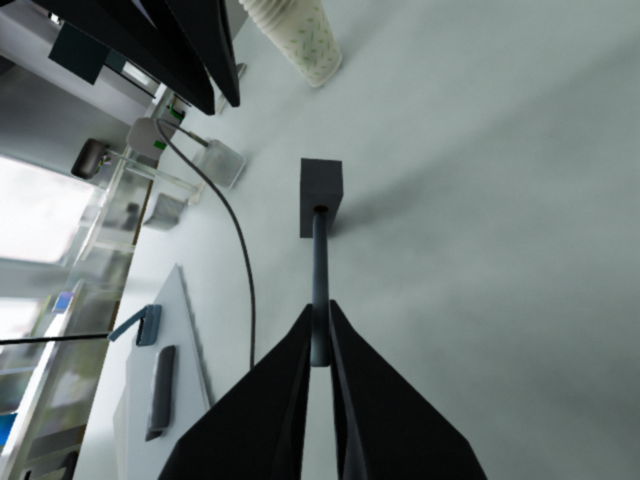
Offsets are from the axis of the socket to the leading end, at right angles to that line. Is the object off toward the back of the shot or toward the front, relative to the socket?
Toward the back
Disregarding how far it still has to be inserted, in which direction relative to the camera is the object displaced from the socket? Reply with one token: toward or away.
away
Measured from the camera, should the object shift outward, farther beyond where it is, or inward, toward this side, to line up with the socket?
Inward
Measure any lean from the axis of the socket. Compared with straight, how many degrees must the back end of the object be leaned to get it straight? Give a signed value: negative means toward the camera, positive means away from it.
+13°
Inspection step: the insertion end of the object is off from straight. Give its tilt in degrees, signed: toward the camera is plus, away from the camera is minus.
-13°
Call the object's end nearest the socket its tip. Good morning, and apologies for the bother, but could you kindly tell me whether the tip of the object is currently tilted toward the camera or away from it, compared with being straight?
Away
